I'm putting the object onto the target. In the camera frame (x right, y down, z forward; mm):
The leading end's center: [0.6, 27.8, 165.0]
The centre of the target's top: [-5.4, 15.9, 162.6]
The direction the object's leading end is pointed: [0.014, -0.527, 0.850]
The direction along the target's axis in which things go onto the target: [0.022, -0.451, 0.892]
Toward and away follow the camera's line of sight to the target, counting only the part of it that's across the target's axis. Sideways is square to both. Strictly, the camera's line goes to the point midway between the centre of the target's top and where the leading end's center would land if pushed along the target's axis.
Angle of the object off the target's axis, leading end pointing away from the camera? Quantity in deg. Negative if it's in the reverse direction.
-5
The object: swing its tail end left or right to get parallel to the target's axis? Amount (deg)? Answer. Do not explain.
1 degree left
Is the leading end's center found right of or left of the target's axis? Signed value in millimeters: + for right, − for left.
7
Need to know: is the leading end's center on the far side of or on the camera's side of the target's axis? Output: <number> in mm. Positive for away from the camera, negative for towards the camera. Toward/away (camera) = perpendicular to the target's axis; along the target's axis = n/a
11
